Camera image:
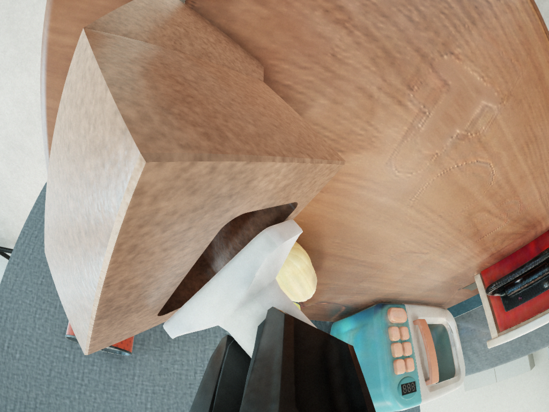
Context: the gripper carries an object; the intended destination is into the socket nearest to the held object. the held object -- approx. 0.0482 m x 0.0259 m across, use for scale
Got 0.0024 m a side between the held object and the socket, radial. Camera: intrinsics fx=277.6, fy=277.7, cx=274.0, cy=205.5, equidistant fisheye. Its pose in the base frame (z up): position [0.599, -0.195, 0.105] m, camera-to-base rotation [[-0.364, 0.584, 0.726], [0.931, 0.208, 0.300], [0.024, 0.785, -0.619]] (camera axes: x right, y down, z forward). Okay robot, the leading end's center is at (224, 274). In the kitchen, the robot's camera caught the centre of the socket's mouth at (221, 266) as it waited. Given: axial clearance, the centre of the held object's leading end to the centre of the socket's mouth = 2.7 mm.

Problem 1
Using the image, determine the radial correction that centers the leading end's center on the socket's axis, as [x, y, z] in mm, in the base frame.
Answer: [-0.4, 0.5, -0.4]
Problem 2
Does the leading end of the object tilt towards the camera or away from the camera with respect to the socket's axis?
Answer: Towards
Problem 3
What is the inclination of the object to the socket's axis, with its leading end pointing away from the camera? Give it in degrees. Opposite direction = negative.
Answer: -5
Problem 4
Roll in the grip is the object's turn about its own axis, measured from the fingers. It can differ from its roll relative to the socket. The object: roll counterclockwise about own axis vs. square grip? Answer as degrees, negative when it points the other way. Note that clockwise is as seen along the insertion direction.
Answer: -16
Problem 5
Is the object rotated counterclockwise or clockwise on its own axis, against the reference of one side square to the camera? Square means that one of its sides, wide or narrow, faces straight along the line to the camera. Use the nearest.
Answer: Counterclockwise
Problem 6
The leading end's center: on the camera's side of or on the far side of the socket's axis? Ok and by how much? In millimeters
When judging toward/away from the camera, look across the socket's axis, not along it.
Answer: 0.2 mm to the far side
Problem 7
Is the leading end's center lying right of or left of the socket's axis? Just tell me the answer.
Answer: Left
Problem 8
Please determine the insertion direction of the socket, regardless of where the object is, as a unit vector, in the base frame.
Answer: [0.00, -0.63, -0.78]
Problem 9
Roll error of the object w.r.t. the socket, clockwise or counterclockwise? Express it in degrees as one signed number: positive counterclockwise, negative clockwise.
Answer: -14
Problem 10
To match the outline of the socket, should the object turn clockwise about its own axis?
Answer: No
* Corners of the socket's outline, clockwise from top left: (230, 216), (303, 200), (218, 290), (154, 319)
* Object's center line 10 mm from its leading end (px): (246, 301)
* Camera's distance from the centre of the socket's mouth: 8.3 cm
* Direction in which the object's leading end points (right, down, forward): [-0.65, -0.74, 0.19]
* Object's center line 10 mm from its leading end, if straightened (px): (244, 302)
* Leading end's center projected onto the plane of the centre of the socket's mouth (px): (219, 267)
